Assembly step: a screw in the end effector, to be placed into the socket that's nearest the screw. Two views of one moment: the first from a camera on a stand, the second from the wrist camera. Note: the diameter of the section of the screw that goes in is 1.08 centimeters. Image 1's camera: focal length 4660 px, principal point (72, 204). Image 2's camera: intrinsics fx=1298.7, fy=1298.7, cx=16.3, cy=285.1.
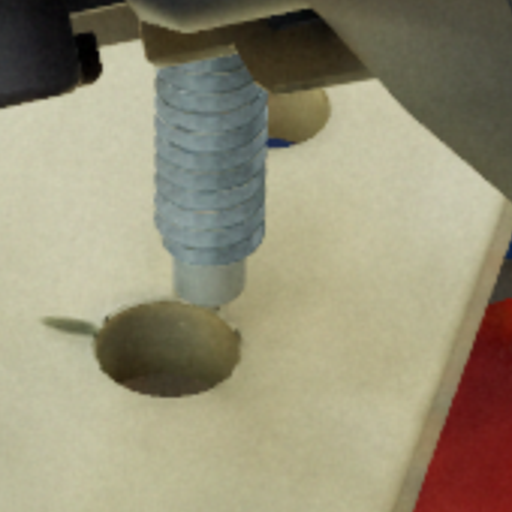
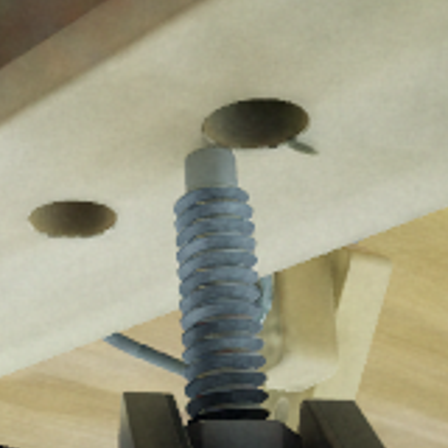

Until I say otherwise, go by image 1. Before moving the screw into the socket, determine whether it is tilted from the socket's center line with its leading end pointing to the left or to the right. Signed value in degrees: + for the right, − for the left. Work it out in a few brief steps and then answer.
Leading end at (208, 285)
20 mm back along its center line: (210, 129)
If it were straight, that would be at (215, 130)
The difference has a component of 4.4 px to the left
At about 10.31 px/mm, that's 4.4 / 10.31 = 0.4 mm
Its rear end leans asin(0.4 / 20) = 1° that way, so its leading end points to the right
Final answer: +1
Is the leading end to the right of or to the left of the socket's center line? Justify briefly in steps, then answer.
Leading end at (208, 285), socket at (167, 346)
Gap along the axis ≈ 2.9 mm
Pushed straight in, it lands at (208, 307)
Its miss has a component of 39.2 px to the right
Scale that way ≈ 10.03 px/mm
Offset = 39.2 / 10.03 = 3.9 mm
Final answer: right
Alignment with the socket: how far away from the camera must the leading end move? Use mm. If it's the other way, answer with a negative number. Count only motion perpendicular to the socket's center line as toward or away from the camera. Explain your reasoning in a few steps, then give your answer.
Image 1: leading end at (208, 285), socket at (167, 346)
Image 2: leading end at (209, 157), socket at (256, 125)
Let g be the gap along the axis, d the offset away from image 1's camera, and s the offset to the right in image 1
s ≈ 3.9 mm
In image 1 it looks 6.2 mm out along the axis: 0.75 g + 0.67 d = 6.2
In image 2 it looks -6.8 mm across the axis (right is positive): -0.59 d - 0.81 s = -6.8
Solving: g = 2.8 mm, d = 6.2 mm
Final answer: -6.2
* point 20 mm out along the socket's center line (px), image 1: (172, 192)
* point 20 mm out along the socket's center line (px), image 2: (264, 256)
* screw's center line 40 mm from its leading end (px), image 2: (228, 430)
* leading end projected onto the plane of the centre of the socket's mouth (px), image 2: (208, 138)
